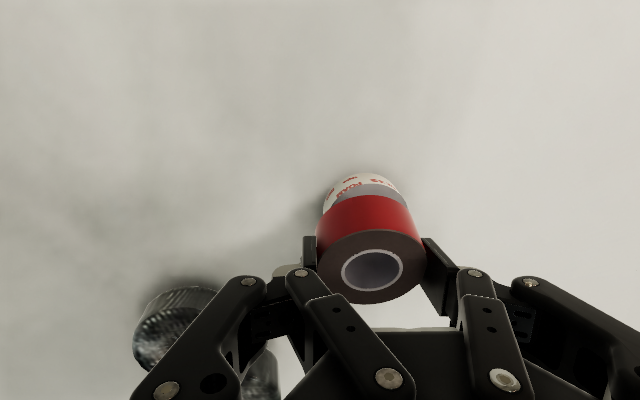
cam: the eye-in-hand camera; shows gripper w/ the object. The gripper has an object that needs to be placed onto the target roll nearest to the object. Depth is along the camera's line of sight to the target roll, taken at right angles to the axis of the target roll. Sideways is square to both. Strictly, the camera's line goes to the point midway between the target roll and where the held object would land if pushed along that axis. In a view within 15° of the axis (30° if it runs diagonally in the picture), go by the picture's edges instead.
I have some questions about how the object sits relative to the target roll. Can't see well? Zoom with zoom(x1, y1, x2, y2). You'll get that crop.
zoom(290, 150, 450, 310)
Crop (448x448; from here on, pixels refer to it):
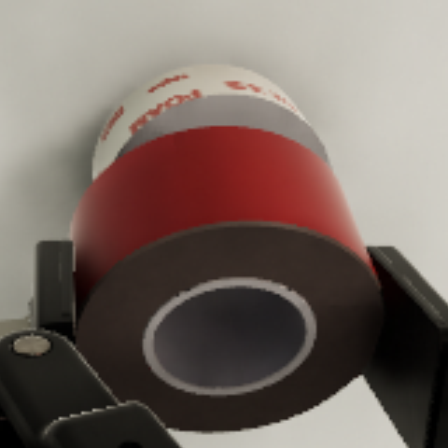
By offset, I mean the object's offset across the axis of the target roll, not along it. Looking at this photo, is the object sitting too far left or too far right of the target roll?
It's sitting too far left.
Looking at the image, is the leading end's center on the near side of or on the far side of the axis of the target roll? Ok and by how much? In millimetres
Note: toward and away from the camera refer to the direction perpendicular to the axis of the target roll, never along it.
2.4 mm to the far side
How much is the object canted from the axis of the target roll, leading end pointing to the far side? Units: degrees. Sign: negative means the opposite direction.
-10.0
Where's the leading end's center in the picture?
(209, 236)
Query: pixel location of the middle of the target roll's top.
(217, 203)
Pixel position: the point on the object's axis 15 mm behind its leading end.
(221, 294)
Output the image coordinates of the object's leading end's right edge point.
(347, 193)
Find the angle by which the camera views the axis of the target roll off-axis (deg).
31.7
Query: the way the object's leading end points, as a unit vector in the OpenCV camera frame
[-0.04, -0.60, 0.80]
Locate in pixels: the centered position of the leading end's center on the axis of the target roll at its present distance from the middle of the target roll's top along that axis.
(224, 218)
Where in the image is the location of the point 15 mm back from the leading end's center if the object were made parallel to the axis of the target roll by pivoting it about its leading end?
(227, 280)
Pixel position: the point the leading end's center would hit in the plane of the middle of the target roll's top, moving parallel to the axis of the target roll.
(202, 220)
